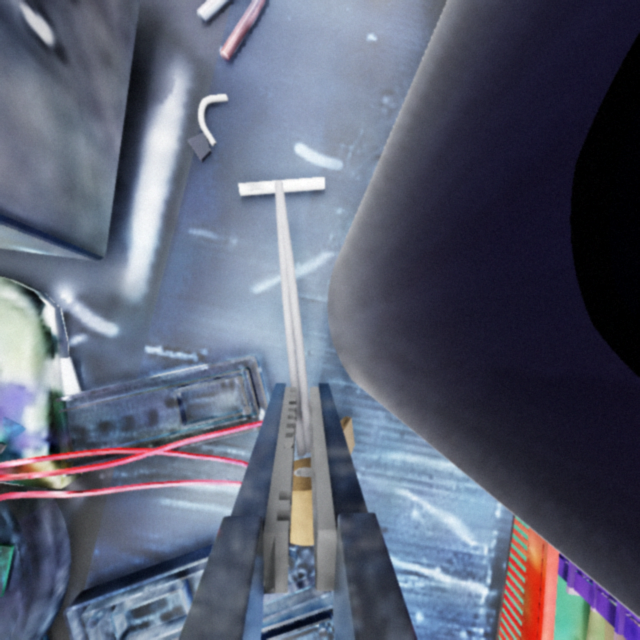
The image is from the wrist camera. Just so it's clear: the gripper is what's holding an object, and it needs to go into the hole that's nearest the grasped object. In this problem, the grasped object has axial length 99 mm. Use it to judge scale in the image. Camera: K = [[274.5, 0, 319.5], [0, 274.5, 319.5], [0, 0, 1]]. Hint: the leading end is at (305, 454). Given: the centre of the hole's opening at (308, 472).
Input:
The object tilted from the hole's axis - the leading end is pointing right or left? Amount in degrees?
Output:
Left, 1 degree

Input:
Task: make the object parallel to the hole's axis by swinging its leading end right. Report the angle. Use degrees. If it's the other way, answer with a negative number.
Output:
1

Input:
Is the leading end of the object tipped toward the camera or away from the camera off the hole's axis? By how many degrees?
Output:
Toward, 1 degree

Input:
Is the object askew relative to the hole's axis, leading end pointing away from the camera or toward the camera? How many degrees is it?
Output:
Toward, 1 degree

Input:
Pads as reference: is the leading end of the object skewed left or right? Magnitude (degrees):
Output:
Right, 7 degrees

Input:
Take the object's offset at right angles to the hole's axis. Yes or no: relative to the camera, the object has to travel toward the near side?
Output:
Yes

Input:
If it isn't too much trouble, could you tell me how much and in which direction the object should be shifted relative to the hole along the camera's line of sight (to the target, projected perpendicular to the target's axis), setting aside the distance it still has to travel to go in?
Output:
7.7 mm toward the camera

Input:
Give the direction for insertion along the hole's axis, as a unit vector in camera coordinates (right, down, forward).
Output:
[0.12, 0.99, -0.06]

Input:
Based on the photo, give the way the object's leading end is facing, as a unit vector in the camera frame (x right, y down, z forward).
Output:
[0.11, 0.99, -0.08]

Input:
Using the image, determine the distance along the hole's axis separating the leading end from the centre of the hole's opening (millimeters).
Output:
2.3 mm

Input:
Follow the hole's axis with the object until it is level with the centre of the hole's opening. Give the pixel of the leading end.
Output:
(306, 461)
